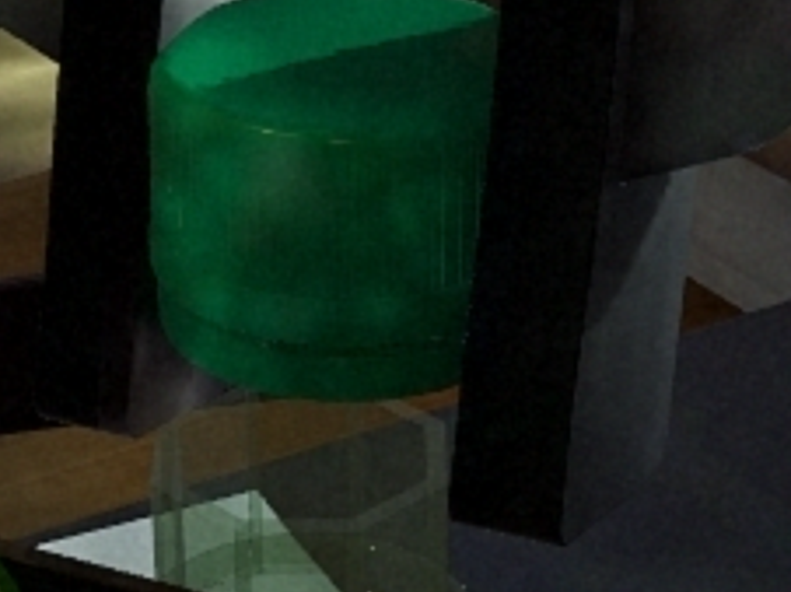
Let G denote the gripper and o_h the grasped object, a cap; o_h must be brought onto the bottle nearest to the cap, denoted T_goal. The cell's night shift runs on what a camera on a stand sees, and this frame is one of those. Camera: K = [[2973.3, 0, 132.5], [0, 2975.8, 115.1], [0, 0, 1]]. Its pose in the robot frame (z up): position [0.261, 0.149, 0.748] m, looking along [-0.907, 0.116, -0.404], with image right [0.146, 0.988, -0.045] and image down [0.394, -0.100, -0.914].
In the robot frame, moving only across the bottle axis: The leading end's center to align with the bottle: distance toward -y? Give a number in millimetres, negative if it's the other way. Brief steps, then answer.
Move to the right ≈ -3.5 mm, along [0.19, 0.98, 0.00]
Move further from the camera ≈ -3.0 mm, along [-0.98, 0.19, 0.00]
y: -3.5 × 0.98 + -3.0 × 0.19 = -4.0 mm
So: +4.0
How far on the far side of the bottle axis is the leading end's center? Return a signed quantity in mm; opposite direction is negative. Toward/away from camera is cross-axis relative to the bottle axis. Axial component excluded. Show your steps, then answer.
Leading end at [349, 307], bottle at [299, 453]
Gap along the axis ≈ 9.2 mm
Pushed straight on, it lands at [351, 429]
Its miss has a component of 22.6 px further from the camera
Scale that way ≈ 7.59 px/mm
Offset = 22.6 / 7.59 = 3.0 mm
So: +3.0
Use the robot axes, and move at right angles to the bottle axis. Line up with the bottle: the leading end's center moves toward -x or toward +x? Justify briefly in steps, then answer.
Move to the right ≈ -3.5 mm, along [0.19, 0.98, 0.00]
Move further from the camera ≈ -3.0 mm, along [-0.98, 0.19, 0.00]
x: -3.5 × 0.19 + -3.0 × -0.98 = 2.3 mm
So: +x
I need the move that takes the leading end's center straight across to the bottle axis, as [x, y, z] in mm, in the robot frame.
[2.3, -4.0, 0.0]
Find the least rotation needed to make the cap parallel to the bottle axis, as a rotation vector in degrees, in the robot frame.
[0, -1, 0]
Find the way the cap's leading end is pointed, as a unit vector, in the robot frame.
[-0.02, 0.00, -1.00]
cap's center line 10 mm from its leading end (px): [347, 171]
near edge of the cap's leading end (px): [352, 404]
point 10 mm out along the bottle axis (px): [296, 319]
